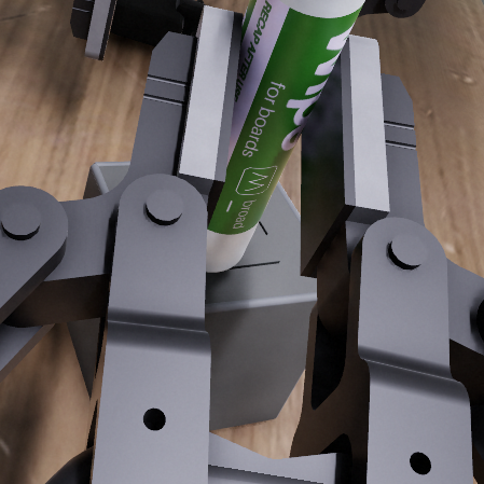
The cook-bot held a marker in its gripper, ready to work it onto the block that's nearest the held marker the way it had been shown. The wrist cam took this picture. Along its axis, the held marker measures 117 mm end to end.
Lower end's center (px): x=208, y=239
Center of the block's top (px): x=216, y=225
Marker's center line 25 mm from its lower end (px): x=231, y=182
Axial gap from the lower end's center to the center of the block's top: 6.4 mm
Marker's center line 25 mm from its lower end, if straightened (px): x=239, y=158
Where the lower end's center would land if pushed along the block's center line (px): x=201, y=257
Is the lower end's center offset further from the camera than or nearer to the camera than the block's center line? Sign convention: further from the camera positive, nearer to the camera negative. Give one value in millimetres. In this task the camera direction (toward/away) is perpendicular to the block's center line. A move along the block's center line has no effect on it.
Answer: -13.4
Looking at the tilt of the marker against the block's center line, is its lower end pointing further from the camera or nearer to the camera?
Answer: Further
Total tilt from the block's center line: 18 degrees
